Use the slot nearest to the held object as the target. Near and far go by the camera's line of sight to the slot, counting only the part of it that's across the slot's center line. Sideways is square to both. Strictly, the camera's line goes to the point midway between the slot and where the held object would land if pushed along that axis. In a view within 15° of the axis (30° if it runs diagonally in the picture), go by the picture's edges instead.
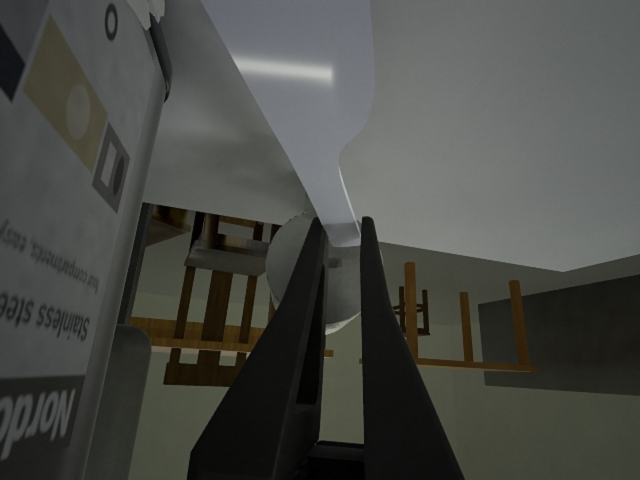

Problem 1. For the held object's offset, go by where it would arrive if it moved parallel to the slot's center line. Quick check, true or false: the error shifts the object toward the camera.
False
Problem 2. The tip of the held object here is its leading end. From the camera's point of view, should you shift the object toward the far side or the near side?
The near side
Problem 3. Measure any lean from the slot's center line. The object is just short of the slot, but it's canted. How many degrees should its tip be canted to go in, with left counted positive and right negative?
+9.1°
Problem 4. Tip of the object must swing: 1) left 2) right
1
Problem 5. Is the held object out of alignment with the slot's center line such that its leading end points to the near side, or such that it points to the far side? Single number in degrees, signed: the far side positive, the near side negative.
9.4
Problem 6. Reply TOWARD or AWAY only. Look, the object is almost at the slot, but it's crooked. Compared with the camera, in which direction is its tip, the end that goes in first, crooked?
AWAY
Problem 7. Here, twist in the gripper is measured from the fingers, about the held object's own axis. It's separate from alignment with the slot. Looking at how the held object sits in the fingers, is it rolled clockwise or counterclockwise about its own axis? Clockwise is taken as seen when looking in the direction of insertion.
counterclockwise
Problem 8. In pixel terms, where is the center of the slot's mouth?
(325, 263)
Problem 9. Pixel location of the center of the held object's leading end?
(347, 244)
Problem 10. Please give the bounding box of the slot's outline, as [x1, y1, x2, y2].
[308, 257, 342, 269]
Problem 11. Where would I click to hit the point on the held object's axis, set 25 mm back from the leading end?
(343, 228)
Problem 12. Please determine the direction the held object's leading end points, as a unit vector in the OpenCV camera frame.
[0.13, 0.23, 0.96]
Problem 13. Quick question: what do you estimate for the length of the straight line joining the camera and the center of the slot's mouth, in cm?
16.1 cm
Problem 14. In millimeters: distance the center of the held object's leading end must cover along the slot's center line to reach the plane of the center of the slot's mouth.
8 mm
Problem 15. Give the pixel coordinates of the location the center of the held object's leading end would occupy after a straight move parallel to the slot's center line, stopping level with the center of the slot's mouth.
(345, 250)
